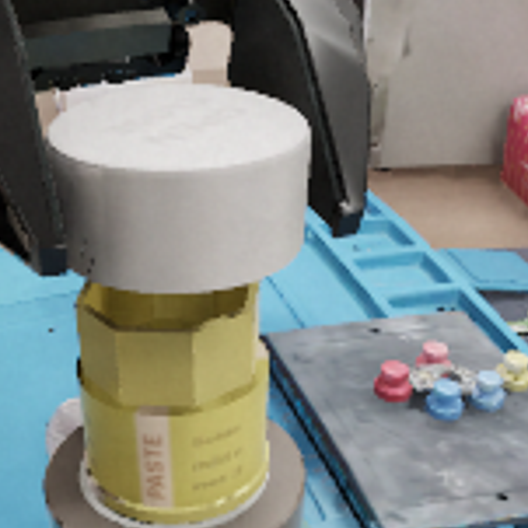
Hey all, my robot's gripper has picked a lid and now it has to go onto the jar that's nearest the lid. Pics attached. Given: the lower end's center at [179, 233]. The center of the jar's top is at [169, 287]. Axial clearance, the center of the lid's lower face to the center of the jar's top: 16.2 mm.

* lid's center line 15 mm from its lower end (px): [177, 136]
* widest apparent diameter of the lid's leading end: 249 px
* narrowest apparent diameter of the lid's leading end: 108 px
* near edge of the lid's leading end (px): [181, 293]
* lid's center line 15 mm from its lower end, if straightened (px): [176, 135]
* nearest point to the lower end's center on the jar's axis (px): [165, 197]
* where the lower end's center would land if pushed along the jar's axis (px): [182, 329]
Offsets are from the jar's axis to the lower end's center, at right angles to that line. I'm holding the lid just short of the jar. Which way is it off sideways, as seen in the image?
Right.
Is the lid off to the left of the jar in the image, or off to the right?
It's off to the right.
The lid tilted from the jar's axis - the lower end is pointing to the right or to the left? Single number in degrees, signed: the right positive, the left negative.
-1
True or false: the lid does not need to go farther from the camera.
False
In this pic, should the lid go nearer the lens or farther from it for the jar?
Farther
